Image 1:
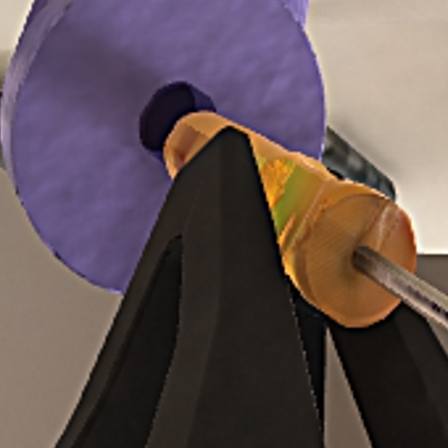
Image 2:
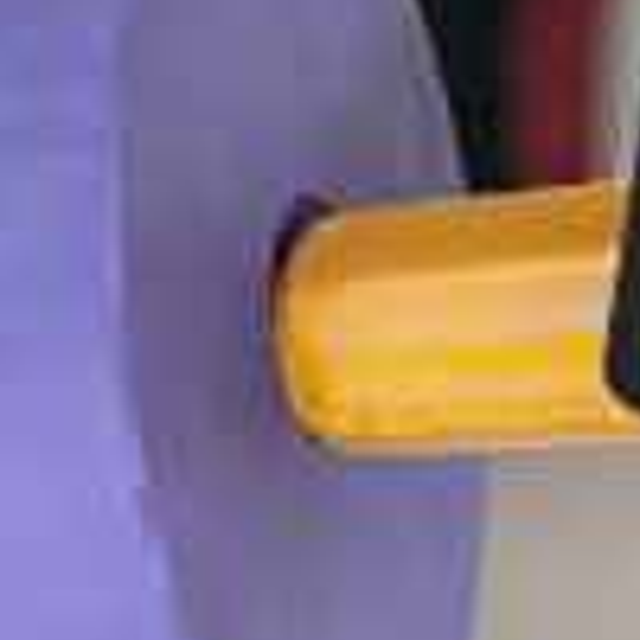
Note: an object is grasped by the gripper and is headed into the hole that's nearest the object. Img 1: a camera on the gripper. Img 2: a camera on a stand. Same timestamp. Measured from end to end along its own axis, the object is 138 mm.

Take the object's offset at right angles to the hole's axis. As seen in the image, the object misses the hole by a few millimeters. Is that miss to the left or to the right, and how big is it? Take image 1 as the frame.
To the right, 2.7 mm
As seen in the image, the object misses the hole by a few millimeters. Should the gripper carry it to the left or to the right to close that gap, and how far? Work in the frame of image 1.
To the left, 2.7 mm
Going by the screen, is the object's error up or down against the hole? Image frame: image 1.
The error is down on the screen.
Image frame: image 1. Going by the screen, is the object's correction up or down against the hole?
The correction is up on the screen.
